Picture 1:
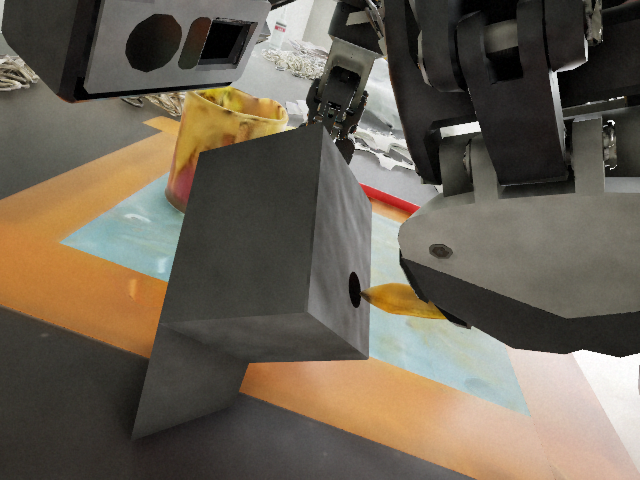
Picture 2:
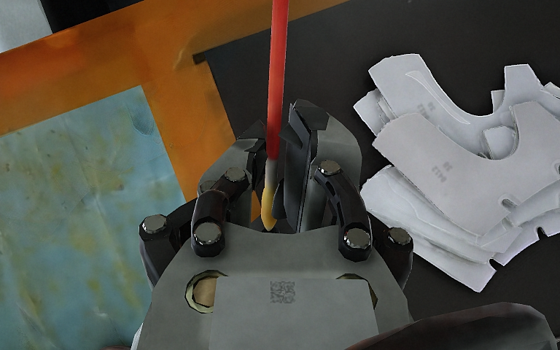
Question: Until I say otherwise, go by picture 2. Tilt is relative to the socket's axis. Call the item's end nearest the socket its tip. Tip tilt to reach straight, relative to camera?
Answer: 6.8° away from the camera.

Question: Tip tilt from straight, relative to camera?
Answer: 6.8° toward the camera.

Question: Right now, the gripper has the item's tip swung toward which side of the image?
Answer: Left

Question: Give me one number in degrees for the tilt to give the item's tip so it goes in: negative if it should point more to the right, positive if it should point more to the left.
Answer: -11.9°

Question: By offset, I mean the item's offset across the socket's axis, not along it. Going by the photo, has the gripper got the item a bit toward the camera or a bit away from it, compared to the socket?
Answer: A bit away from the camera, 1.7 mm.

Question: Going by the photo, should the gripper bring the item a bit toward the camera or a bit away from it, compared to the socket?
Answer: A bit toward the camera, 1.7 mm.

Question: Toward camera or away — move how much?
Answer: 1.7 mm toward the camera.
